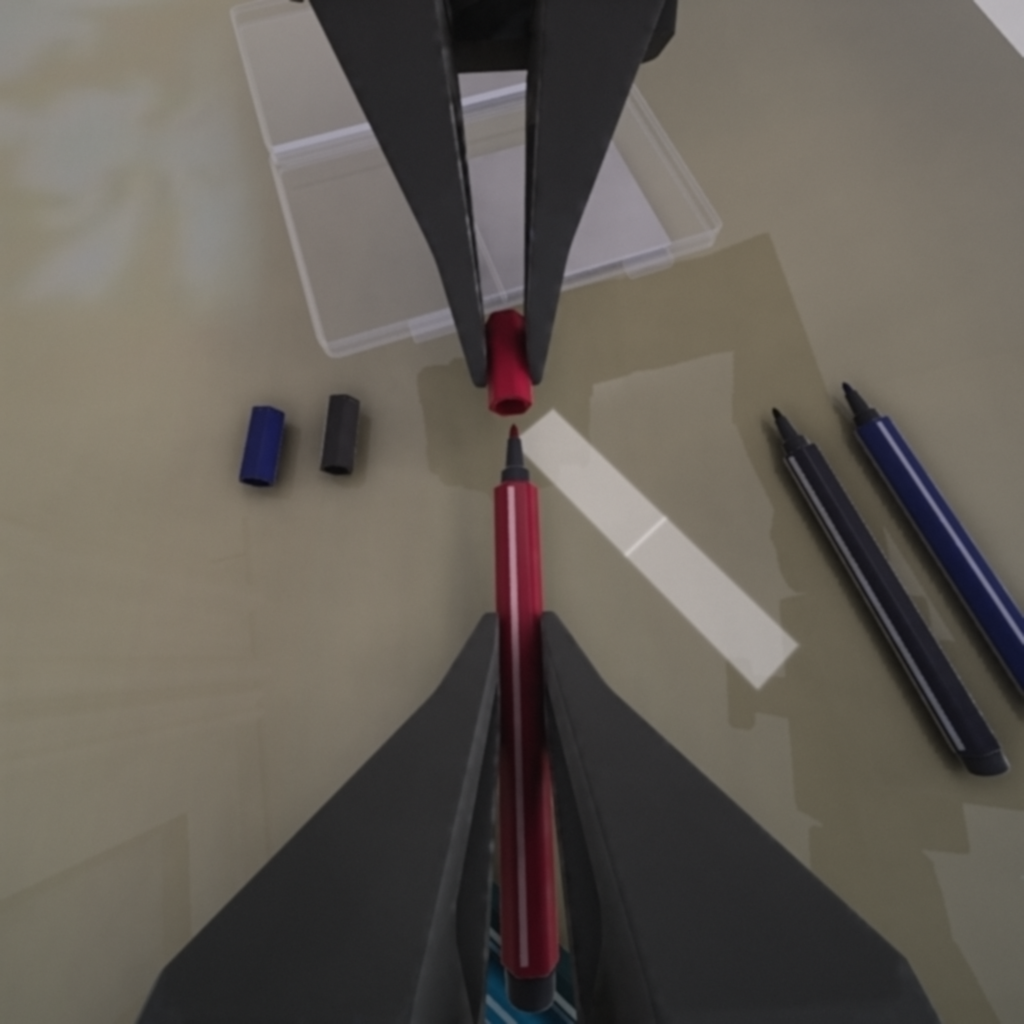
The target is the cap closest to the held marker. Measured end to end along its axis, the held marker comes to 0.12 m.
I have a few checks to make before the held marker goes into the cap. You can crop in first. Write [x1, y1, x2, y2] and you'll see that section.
[390, 310, 590, 510]
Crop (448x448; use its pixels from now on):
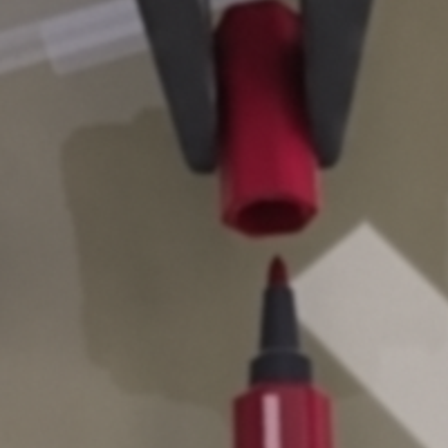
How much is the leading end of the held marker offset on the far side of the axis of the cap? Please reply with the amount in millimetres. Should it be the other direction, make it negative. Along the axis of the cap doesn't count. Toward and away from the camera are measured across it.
1.5
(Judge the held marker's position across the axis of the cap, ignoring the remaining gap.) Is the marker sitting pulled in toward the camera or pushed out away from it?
Pushed out away from the camera, 1.5 mm.
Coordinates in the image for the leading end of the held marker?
(277, 254)
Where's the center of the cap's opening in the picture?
(269, 217)
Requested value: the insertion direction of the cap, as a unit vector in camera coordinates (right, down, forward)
[-0.05, -0.96, 0.27]
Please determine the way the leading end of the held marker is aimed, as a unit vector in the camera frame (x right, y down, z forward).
[-0.03, -0.96, 0.27]
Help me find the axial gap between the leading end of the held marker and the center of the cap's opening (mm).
4.0 mm
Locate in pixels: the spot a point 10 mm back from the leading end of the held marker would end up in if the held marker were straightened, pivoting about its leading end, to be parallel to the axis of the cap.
(281, 334)
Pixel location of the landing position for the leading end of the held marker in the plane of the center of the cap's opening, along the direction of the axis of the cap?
(275, 223)
